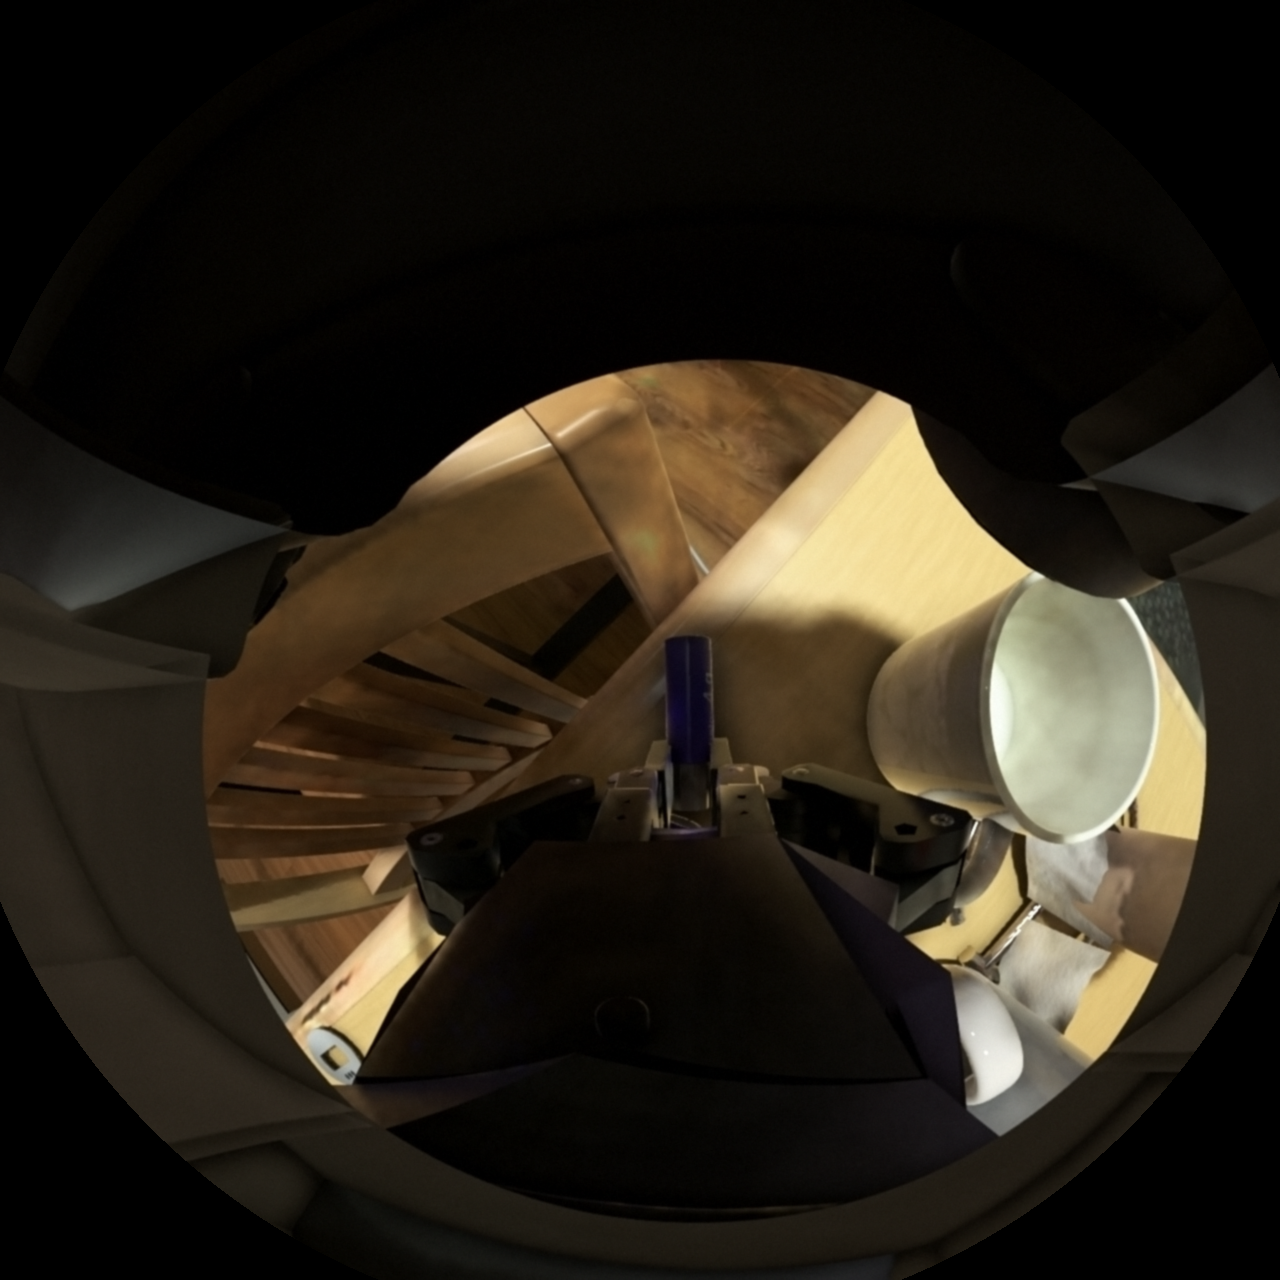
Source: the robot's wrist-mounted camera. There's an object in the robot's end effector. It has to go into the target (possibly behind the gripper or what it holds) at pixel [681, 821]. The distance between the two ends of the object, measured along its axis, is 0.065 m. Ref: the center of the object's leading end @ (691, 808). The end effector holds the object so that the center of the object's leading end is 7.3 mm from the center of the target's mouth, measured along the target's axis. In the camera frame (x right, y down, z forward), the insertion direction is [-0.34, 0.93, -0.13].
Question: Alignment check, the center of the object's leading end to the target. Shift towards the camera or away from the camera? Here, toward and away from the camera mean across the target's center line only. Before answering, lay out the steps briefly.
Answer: Leading end at (691, 808), target at (681, 821)
Gap along the axis ≈ 7.3 mm
Pushed straight in, it lands at (684, 825)
Its miss has a component of 2.8 px towards the camera
Scale that way ≈ 0.5 px/mm
Offset = 2.8 / 0.5 = 5.6 mm
Answer: Away
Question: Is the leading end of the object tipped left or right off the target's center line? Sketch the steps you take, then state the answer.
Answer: Leading end at (691, 808)
50 mm back along its center line: (689, 677)
If it were straight, that would be at (735, 685)
The difference has a component of 46.2 px left
At about 2.6 px/mm, that's 46.2 / 2.6 = 17.8 mm
Its back end leans asin(17.8 / 50) = 21° that way, so its leading end points right
Answer: Right
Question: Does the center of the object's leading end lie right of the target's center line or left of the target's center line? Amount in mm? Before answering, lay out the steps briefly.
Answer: Leading end at (691, 808), target at (681, 821)
Gap along the axis ≈ 7.3 mm
Pushed straight in, it lands at (684, 825)
Its miss has a component of 4.7 px right
Scale that way ≈ 2.57 px/mm
Offset = 4.7 / 2.57 = 1.8 mm
Answer: Right, 1.8 mm
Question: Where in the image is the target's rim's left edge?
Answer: (663, 814)
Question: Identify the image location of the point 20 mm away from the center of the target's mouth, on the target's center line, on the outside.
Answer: (698, 774)
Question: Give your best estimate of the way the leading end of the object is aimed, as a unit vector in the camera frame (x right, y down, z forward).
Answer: [0.01, 0.98, -0.19]
